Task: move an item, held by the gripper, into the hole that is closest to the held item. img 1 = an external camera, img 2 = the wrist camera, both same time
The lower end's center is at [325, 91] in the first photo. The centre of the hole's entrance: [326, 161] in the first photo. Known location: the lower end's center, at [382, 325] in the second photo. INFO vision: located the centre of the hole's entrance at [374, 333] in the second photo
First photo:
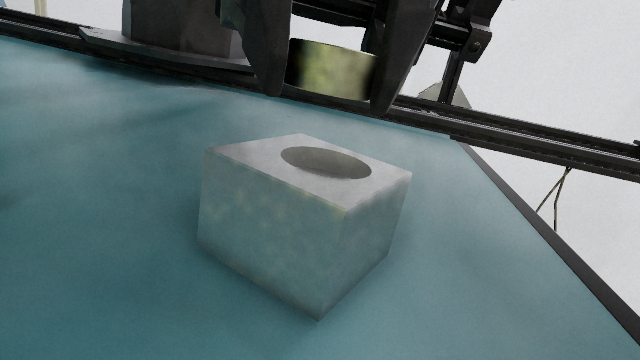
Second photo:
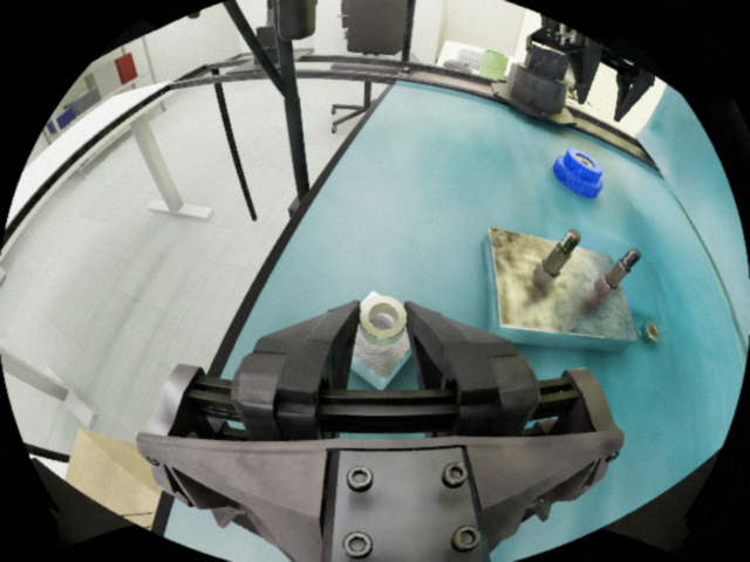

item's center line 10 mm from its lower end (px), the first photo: [333, 55]
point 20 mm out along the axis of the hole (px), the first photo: [340, 93]
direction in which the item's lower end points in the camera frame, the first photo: [-0.20, 0.93, 0.30]
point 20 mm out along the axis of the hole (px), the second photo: [375, 318]
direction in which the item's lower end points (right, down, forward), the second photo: [-0.04, 0.54, 0.84]
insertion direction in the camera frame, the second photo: [-0.05, 0.57, 0.82]
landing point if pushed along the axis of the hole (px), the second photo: [379, 339]
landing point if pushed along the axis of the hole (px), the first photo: [313, 155]

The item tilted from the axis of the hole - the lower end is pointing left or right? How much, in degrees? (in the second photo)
0°

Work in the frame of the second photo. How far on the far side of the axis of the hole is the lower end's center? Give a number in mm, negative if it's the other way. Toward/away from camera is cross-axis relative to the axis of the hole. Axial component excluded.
-3.6

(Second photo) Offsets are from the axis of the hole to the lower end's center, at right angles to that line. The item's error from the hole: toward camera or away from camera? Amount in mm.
Toward camera, 3.6 mm.

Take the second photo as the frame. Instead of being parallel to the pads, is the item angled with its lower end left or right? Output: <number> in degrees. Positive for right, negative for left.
-1

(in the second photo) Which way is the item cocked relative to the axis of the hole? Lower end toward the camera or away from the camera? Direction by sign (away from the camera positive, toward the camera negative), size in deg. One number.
2

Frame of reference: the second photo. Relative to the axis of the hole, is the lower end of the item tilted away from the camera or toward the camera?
away

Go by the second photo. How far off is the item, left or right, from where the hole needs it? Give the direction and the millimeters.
4.2 mm right

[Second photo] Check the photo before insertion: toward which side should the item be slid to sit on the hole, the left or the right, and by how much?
The left, 4.2 mm

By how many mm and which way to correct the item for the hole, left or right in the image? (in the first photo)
4.2 mm right

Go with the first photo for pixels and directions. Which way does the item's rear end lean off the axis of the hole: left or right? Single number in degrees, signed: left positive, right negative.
0
